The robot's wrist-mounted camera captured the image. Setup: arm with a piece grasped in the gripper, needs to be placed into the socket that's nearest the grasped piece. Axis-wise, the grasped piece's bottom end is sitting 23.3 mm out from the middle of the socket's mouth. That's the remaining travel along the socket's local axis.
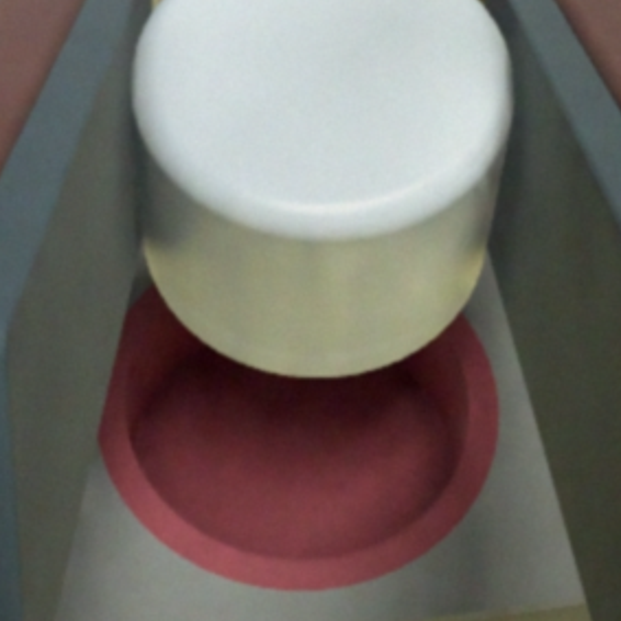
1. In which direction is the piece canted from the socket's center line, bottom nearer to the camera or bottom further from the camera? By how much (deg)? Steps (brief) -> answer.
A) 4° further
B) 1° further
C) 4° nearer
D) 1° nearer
Bottom at (314, 225)
20 mm back along its center line: (323, 62)
If it were straight, that would be at (329, 45)
The difference has a component of 16.8 px nearer to the camera
At about 10.98 px/mm, that's 16.8 / 10.98 = 1.5 mm
Its tail end leans asin(1.5 / 20) = 4° that way, so its bottom points further from the camera
Answer: A
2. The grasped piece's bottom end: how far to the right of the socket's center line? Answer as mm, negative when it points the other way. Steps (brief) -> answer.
Bottom at (314, 225), socket at (297, 396)
Gap along the axis ≈ 23.3 mm
Pushed straight in, it lands at (301, 380)
Its miss has a component of 2.7 px to the right
Scale that way ≈ 11.17 px/mm
Offset = 2.7 / 11.17 = 0.2 mm
Answer: 0.2
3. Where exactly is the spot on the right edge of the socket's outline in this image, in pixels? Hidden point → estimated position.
(469, 411)
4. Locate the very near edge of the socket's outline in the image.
(284, 559)
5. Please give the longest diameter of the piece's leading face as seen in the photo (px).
342 px
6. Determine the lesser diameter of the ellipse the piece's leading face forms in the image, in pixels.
288 px
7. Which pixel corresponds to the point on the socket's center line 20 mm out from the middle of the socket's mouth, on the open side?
(307, 267)
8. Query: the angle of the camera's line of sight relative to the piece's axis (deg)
32°
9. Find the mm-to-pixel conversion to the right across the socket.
11.2
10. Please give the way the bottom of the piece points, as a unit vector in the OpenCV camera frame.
[-0.01, 0.57, 0.82]
